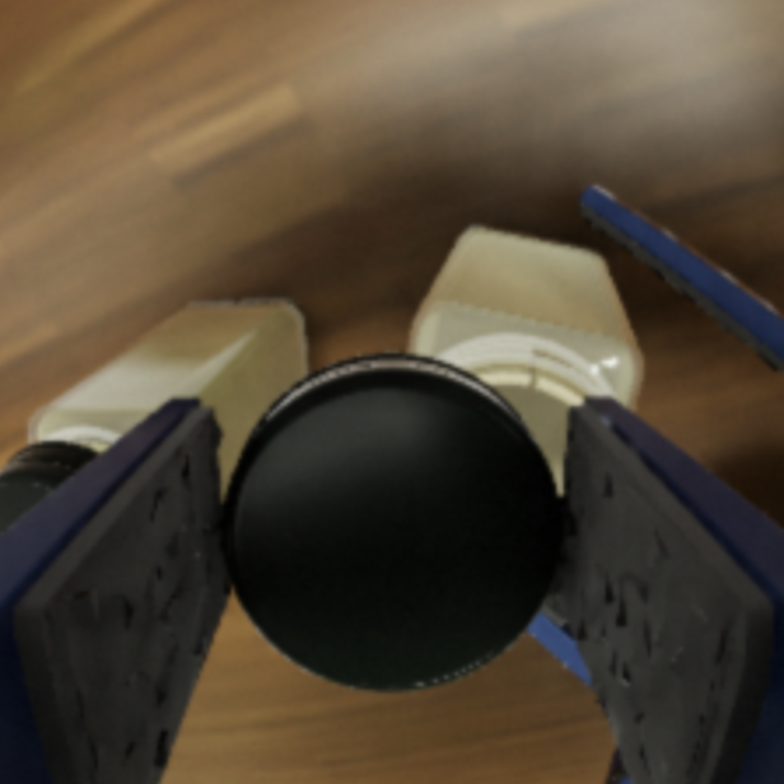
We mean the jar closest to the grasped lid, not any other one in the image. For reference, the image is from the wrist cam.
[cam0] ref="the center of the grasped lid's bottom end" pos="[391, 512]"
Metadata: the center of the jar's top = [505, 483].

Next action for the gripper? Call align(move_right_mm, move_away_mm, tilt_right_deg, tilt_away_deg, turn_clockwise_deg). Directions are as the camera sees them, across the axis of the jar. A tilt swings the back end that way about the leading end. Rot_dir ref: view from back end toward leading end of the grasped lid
align(14.7, 1.4, -9, 15, 0)
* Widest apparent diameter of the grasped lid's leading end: 315 px
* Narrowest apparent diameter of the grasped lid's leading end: 300 px
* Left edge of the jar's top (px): [388, 457]
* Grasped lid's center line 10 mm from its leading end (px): [392, 537]
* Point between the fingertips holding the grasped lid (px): [392, 503]
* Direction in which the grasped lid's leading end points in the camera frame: [-0.05, -0.23, 0.97]
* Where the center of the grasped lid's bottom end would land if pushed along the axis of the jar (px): [412, 453]
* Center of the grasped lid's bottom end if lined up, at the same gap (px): [499, 546]
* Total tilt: 18 degrees
